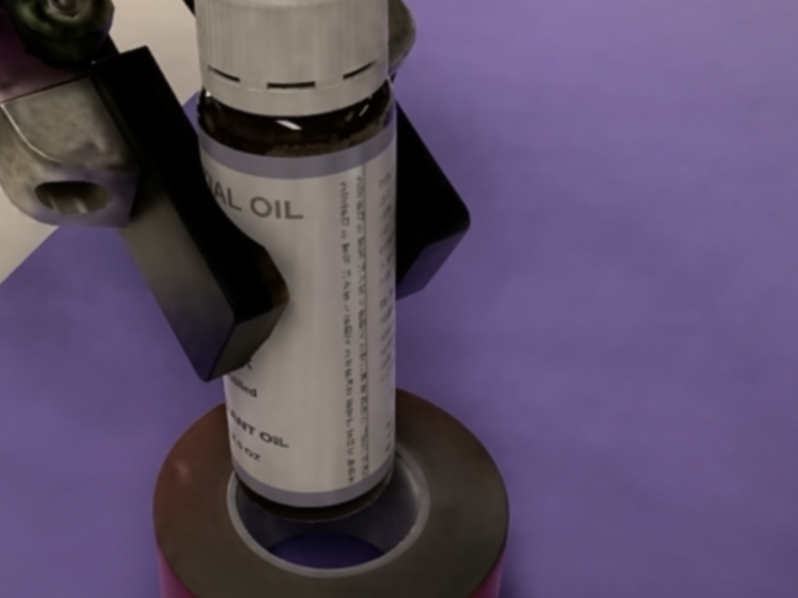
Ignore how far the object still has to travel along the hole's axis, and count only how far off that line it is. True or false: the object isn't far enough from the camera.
False

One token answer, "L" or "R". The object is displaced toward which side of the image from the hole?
L

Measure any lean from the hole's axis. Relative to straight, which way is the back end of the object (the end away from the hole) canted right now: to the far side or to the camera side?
Far side

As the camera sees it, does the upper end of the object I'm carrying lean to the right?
No

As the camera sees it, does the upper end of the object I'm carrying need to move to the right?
Yes

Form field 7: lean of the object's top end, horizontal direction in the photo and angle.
Left, 2°
